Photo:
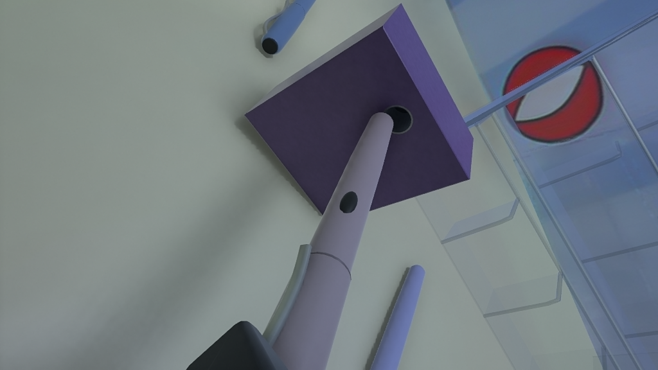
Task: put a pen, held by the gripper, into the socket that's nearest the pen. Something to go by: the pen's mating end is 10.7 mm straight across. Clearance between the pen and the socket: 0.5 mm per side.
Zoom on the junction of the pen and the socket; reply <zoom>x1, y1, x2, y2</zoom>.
<zoom>350, 70, 450, 170</zoom>
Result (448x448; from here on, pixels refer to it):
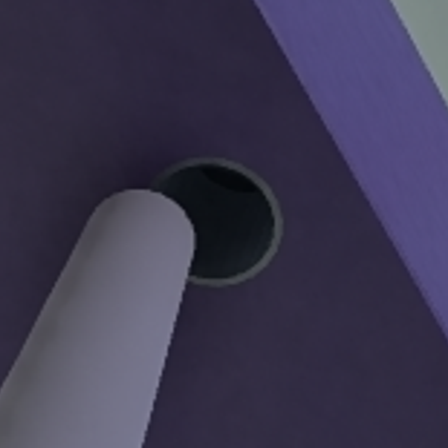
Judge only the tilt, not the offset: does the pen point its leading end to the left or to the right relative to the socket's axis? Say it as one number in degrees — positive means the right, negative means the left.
-2
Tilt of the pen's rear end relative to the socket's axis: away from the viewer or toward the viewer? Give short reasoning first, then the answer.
If it were straight, the pen would be seen about 30° from end-on
It's seen about 26° from end-on
Its rear end leans 30 - 26 = 4° toward the viewer, so its leading end points away from the viewer
So: Toward
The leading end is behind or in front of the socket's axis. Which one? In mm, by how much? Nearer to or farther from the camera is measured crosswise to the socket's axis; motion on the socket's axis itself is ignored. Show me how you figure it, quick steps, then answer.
Leading end at [143, 230], socket at [209, 223]
Gap along the axis ≈ 2.9 mm
Pushed straight in, it lands at [150, 216]
Its miss has a component of 17.4 px away from the viewer
Scale that way ≈ 9.56 px/mm
Offset = 17.4 / 9.56 = 1.8 mm
So: Behind, 1.8 mm
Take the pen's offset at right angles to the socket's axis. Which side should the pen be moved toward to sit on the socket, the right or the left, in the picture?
right
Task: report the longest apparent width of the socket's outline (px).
129 px
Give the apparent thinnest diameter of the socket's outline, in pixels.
114 px
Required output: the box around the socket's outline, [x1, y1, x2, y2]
[147, 164, 274, 279]
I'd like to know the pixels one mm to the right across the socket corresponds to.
10.8
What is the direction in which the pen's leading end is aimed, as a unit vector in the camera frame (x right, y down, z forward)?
[0.27, -0.56, 0.79]
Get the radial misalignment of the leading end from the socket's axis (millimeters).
5.6 mm
